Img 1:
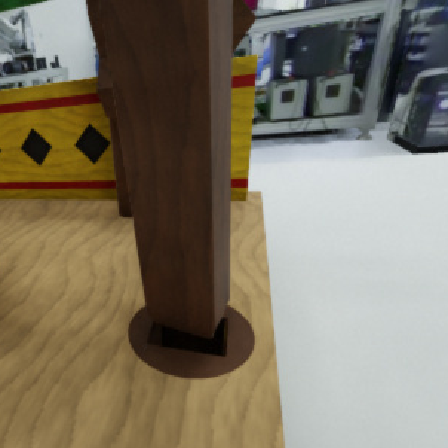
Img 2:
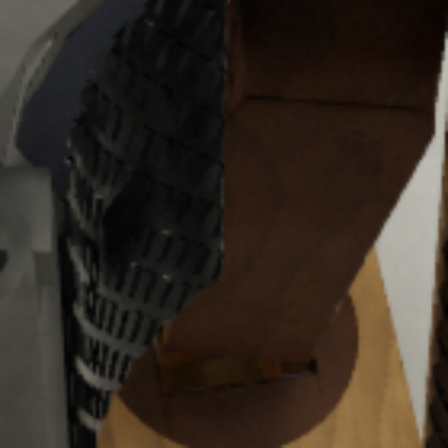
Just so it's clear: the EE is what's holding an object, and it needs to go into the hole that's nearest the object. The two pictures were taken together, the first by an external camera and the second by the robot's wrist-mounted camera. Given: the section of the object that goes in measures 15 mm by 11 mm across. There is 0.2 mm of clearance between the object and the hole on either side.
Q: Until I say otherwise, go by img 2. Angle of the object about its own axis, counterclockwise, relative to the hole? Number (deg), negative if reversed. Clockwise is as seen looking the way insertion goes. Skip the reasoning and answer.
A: -12.4
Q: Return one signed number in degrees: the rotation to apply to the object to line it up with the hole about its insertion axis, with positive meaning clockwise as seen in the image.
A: -12.4
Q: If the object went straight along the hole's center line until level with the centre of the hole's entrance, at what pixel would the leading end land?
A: [231, 329]
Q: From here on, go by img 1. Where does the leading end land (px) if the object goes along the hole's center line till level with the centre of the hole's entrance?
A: [189, 330]
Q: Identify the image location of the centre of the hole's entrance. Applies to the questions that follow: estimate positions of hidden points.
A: [188, 330]
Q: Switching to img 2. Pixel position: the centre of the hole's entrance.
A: [229, 329]
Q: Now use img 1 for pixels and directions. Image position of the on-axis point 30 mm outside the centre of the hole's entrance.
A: [187, 207]
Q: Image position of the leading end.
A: [188, 318]
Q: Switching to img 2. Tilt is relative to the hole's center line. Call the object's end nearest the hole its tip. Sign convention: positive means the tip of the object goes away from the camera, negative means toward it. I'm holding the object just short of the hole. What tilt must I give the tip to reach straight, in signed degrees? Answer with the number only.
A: -5.2
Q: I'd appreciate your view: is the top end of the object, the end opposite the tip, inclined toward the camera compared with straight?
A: Yes
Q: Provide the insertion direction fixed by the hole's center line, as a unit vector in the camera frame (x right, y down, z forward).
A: [-0.23, 0.42, 0.88]
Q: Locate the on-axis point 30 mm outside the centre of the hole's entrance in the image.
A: [272, 205]
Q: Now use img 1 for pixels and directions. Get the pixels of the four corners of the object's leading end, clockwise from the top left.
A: [169, 299], [225, 312], [212, 342], [152, 324]
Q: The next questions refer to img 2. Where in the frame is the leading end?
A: [235, 317]
